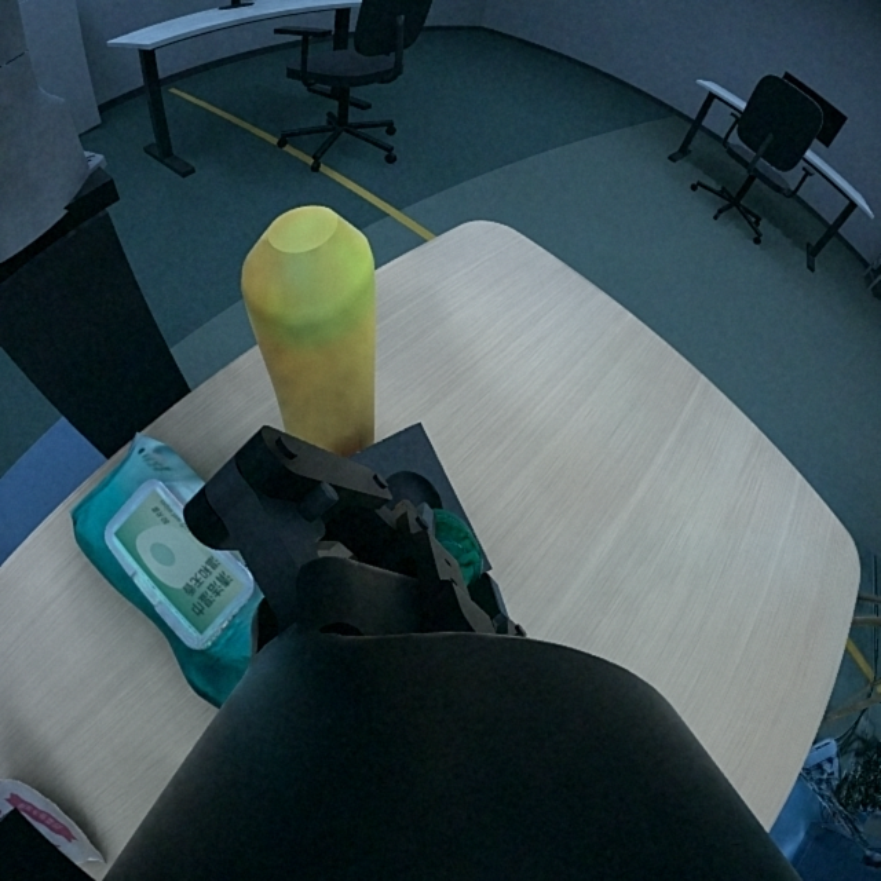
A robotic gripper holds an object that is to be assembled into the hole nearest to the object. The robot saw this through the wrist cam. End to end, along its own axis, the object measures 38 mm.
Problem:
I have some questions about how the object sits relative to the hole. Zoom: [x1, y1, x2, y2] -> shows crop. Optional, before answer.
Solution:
[340, 440, 560, 660]
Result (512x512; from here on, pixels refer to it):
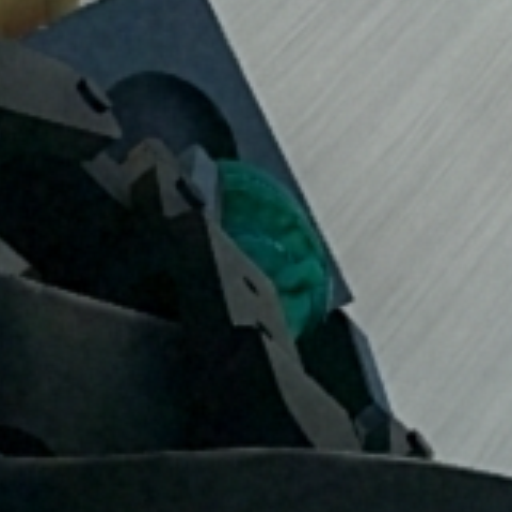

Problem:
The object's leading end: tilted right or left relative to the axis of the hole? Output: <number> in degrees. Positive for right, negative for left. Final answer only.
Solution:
4.1

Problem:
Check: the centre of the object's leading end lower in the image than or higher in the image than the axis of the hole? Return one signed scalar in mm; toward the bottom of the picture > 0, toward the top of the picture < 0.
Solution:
12.6

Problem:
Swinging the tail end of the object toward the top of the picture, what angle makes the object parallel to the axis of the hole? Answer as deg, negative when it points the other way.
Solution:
-1.6

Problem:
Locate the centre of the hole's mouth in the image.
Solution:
[162, 156]

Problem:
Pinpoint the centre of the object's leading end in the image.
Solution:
[236, 248]

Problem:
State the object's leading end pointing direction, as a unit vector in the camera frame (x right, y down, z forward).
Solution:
[-0.07, 0.02, 1.00]

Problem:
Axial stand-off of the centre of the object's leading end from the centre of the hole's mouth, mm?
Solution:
Unclear when looking along the axis: roughly 16 to 40 mm. A side view would settle it.

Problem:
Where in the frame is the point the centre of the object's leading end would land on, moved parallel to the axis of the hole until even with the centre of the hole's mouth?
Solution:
[214, 211]
